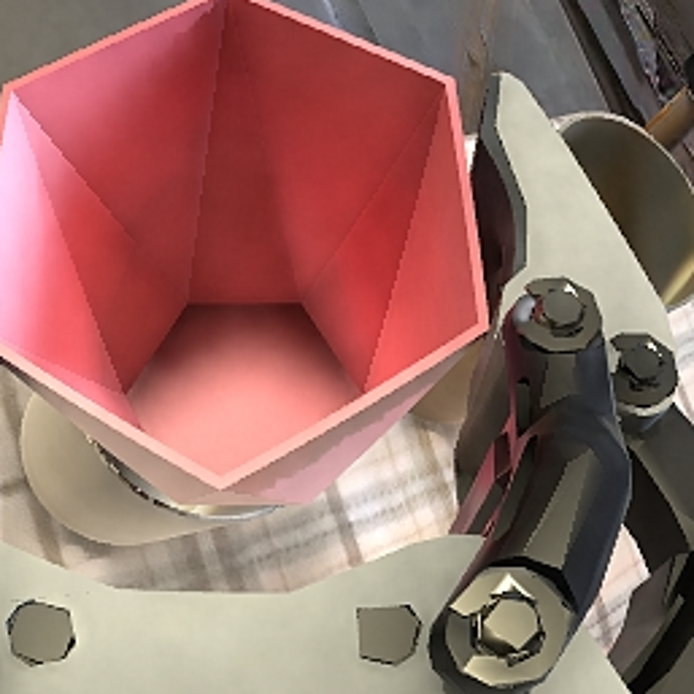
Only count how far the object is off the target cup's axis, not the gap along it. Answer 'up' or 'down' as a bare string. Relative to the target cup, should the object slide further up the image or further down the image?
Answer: up
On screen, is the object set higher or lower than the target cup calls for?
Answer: lower
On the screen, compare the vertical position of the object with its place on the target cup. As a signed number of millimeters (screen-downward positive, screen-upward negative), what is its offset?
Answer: +11.2 mm
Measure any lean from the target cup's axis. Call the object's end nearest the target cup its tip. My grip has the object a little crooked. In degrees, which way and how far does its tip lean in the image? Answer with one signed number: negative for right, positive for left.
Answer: -23.8°
